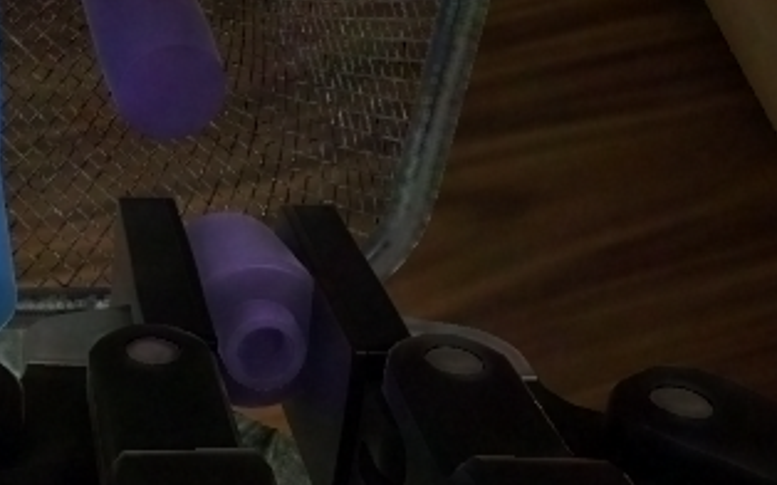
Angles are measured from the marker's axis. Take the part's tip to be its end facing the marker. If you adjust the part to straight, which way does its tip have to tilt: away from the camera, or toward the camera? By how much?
Toward the camera, 17 degrees
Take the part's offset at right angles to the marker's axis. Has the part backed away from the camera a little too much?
Yes
